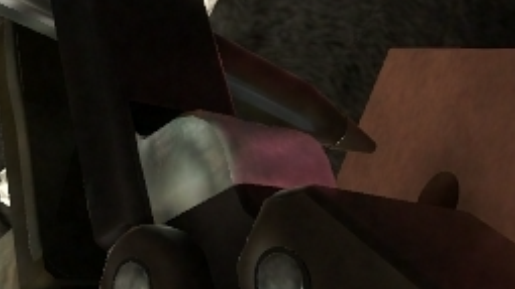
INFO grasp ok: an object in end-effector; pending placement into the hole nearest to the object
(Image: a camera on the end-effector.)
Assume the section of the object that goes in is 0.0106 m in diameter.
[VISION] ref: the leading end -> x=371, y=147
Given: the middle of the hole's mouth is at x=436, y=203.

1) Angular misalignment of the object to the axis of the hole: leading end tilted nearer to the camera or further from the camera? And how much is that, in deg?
further, 18°

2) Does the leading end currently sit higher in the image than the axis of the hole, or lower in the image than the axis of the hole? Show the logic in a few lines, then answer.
Leading end at x=371, y=147, hole at x=436, y=203
Gap along the axis ≈ 15.7 mm
Pushed straight in, it lands at x=446, y=183
Its miss has a component of 22.9 px toward the top of the picture
Scale that way ≈ 5.81 px/mm
Offset = 22.9 / 5.81 = 3.9 mm
=> higher
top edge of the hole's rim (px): x=450, y=171
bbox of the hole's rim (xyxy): [414, 170, 459, 237]
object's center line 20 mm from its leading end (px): x=289, y=108
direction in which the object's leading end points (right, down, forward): [0.74, 0.38, 0.56]
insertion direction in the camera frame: [0.86, 0.43, 0.27]
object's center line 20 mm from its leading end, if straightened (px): x=270, y=99
